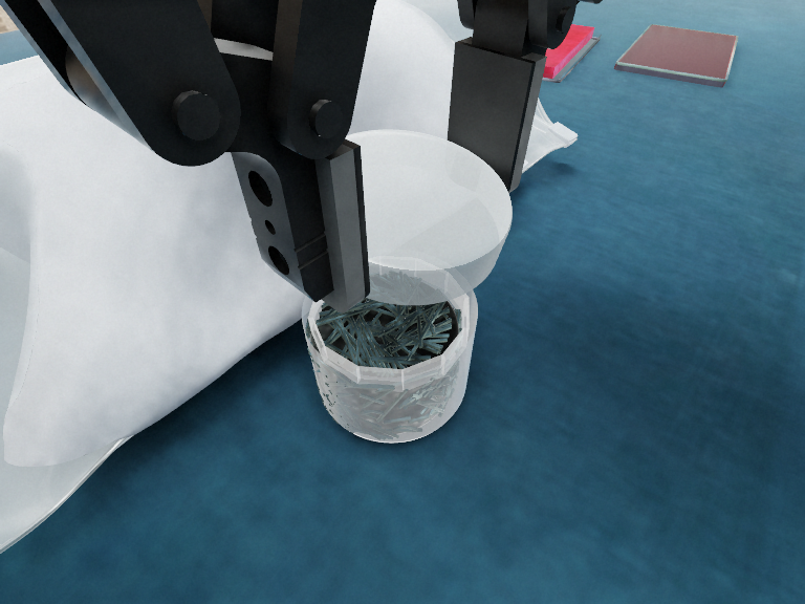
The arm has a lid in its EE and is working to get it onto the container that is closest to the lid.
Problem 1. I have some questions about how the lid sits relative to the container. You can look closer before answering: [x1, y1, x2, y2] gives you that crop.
[240, 130, 570, 460]
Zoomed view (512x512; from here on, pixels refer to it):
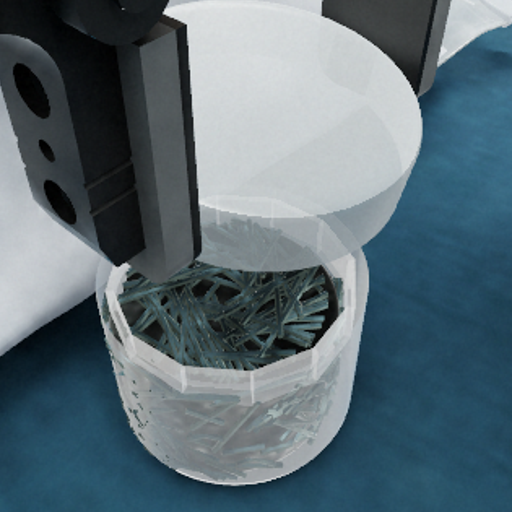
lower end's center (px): (250, 148)
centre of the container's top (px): (232, 274)
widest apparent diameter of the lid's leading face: 312 px
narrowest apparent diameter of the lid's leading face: 214 px
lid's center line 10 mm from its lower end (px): (258, 102)
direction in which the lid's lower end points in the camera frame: [-0.13, 0.61, 0.79]
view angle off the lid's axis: 47.7°
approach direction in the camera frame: [0.01, 0.70, 0.72]
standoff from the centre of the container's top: 23.4 mm
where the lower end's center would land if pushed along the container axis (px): (252, 244)
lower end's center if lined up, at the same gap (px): (228, 177)
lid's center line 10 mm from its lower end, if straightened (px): (250, 98)

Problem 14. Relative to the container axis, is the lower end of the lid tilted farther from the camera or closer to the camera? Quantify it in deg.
farther, 6.7°

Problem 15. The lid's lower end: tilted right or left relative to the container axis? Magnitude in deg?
left, 7.6°

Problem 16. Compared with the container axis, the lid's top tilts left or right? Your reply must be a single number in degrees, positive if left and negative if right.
-7.6

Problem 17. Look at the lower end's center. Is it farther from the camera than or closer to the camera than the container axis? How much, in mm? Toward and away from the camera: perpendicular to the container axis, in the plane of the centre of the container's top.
farther, 8.1 mm
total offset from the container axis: 9.0 mm
